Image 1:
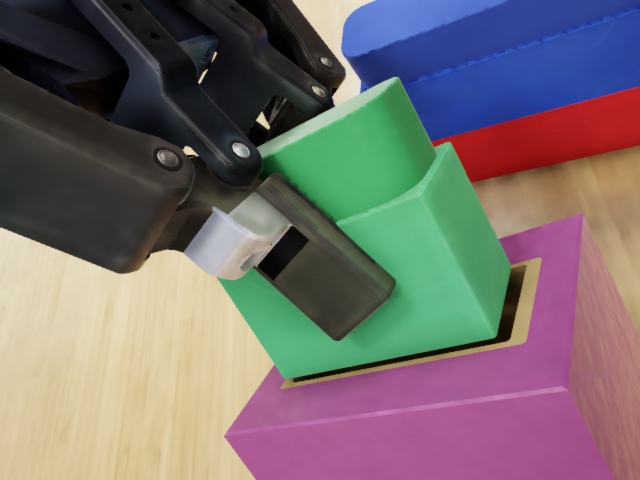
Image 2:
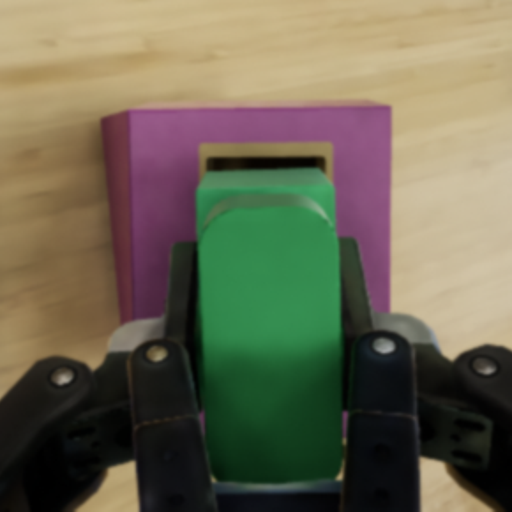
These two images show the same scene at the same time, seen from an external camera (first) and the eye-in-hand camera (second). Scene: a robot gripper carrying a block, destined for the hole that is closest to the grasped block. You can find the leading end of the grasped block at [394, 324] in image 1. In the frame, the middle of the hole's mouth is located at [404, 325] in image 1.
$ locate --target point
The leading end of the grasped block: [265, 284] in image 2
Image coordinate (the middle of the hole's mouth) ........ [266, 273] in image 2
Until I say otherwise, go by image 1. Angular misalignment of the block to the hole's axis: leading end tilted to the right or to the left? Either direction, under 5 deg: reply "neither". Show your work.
Leading end at [394, 324]
50 mm back along its center line: [302, 166]
If it were straight, that would be at [300, 167]
The difference has a component of 2.1 px to the right
At about 4.0 px/mm, that's 2.1 / 4.0 = 0.5 mm
Its rear end leans asin(0.5 / 50) = 1° that way, so its leading end points to the left
So: neither
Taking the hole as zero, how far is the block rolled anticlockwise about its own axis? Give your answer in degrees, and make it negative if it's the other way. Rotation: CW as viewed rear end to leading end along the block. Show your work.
Across its leading end, its midline runs from [305, 345] to [505, 298]
Matched to the hole, that would run from [306, 343] to [504, 300]
So it's rolled about 1° anticlockwise
So: 1
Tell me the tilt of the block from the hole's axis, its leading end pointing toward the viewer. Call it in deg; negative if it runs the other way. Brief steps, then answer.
If it were straight, the block would be seen about 64° from end-on
It's seen about 63° from end-on
Its rear end leans 64 - 63 = 1° toward the viewer, so its leading end points away from the viewer
So: -1
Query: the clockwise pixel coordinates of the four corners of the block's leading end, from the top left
[324, 315], [512, 265], [496, 338], [283, 380]
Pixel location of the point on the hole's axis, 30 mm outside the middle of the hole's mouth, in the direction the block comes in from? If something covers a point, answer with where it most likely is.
[350, 233]
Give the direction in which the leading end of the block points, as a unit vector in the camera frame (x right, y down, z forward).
[0.49, 0.83, 0.27]
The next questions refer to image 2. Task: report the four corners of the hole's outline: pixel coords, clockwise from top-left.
[205, 157], [325, 156], [325, 386], [209, 385]
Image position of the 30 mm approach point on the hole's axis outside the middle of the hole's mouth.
[267, 304]
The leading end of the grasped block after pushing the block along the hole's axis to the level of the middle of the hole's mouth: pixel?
[265, 283]
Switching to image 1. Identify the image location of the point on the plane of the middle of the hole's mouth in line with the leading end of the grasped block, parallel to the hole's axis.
[395, 327]
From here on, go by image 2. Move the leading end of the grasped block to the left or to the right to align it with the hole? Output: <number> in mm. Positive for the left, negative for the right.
-0.2
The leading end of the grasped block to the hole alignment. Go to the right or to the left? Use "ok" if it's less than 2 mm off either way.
ok
